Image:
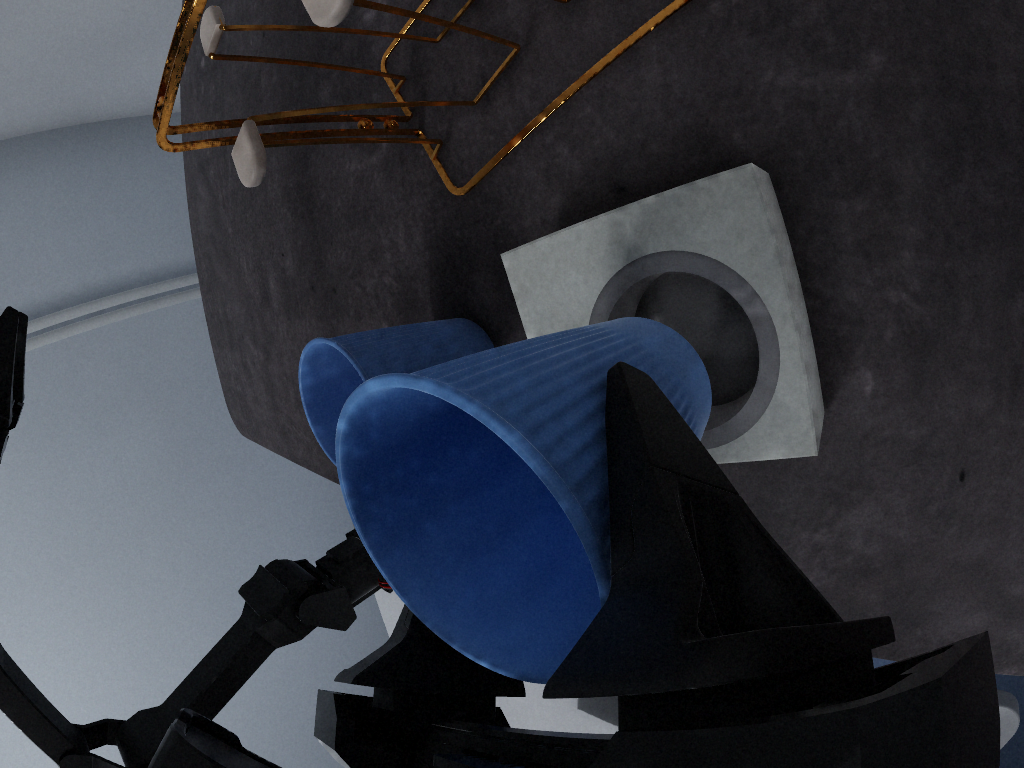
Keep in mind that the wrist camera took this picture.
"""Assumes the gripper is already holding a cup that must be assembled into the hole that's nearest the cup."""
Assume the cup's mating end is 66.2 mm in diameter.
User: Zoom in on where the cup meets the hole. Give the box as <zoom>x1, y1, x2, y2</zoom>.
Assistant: <zoom>300, 140, 780, 620</zoom>
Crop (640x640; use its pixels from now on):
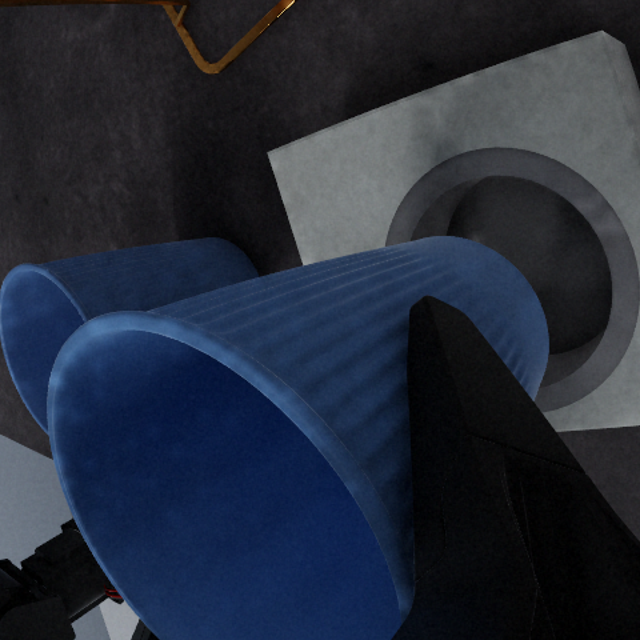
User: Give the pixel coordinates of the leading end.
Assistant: [454, 332]
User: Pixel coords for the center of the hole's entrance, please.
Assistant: [503, 287]
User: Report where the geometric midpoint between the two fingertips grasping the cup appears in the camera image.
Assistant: [306, 408]
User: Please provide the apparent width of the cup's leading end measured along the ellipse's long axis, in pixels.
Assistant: 197
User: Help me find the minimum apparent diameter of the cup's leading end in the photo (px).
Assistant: 168
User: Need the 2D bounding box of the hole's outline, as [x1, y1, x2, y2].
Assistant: [405, 175, 612, 390]
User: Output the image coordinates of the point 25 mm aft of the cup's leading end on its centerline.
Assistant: [417, 365]
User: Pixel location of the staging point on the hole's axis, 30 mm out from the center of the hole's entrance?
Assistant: [467, 316]
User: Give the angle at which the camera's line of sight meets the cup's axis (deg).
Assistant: 31.4
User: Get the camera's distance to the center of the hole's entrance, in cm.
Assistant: 20.1 cm
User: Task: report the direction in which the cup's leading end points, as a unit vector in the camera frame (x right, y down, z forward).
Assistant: [0.60, -0.33, 0.72]
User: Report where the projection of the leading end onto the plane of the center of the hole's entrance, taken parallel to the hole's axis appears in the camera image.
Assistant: [476, 315]
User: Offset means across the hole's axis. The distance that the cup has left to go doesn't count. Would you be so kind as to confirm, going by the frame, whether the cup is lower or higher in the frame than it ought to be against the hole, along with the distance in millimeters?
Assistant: Lower, 11 mm
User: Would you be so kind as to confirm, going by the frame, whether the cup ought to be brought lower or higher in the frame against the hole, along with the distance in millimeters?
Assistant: Higher, 11 mm
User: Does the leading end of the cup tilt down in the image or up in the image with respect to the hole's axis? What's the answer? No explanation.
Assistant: up
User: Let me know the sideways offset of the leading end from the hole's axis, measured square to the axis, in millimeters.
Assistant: 14
